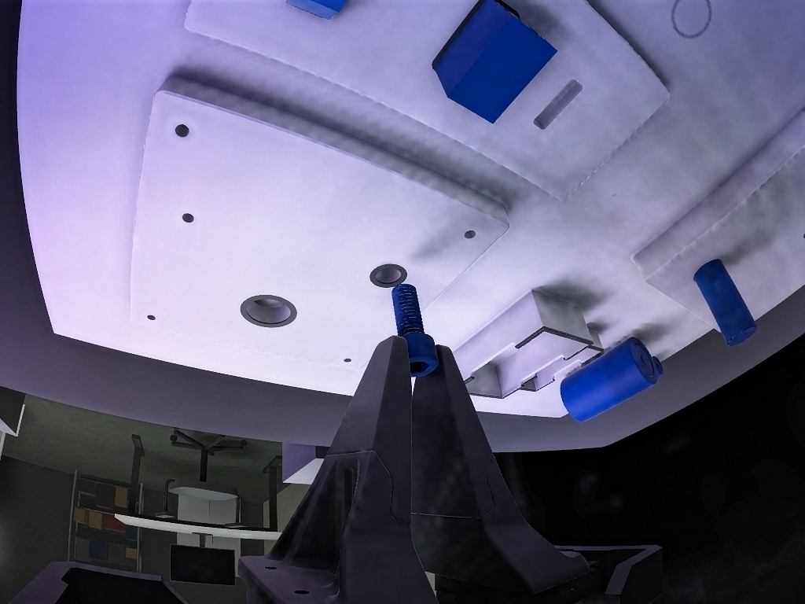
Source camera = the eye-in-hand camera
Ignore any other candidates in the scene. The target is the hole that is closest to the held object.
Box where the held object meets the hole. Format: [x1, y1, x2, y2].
[280, 210, 470, 400]
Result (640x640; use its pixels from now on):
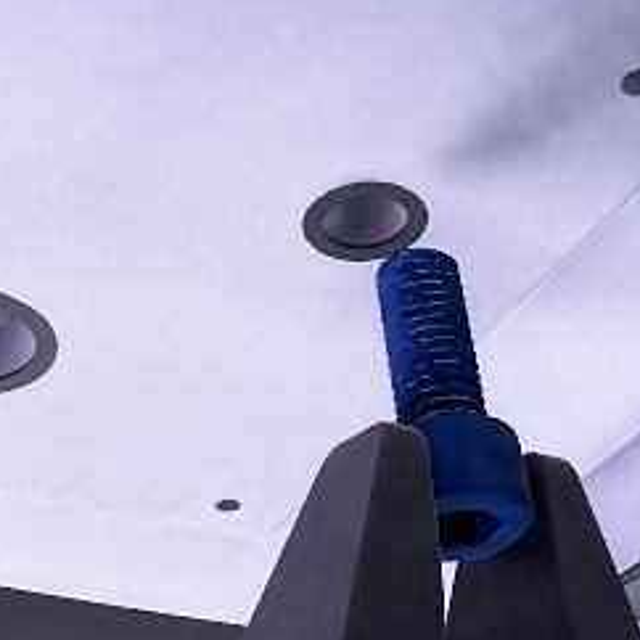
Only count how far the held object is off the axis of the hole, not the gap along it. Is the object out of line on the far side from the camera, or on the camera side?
On the camera side, 4.3 mm.
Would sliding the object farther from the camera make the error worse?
No
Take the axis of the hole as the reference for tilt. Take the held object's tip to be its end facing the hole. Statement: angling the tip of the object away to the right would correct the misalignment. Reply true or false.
true
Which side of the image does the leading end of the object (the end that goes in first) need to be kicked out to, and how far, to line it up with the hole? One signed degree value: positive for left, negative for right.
-2°
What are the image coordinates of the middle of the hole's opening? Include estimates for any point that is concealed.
[365, 222]
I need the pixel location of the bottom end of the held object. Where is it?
[416, 271]
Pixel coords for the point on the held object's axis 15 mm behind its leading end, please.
[439, 400]
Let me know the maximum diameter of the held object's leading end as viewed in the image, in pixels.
84
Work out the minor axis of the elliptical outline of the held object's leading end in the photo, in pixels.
52
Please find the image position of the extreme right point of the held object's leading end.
[458, 264]
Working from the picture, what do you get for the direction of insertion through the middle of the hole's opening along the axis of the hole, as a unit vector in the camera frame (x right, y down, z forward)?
[-0.11, -0.81, 0.58]
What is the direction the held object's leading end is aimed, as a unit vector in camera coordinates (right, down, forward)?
[-0.13, -0.79, 0.60]
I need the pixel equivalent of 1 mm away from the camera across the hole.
6.1
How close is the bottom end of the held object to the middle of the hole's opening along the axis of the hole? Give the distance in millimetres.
10.1 mm
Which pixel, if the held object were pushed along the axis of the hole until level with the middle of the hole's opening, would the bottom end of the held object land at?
[405, 191]
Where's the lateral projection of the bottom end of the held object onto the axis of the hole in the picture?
[374, 302]
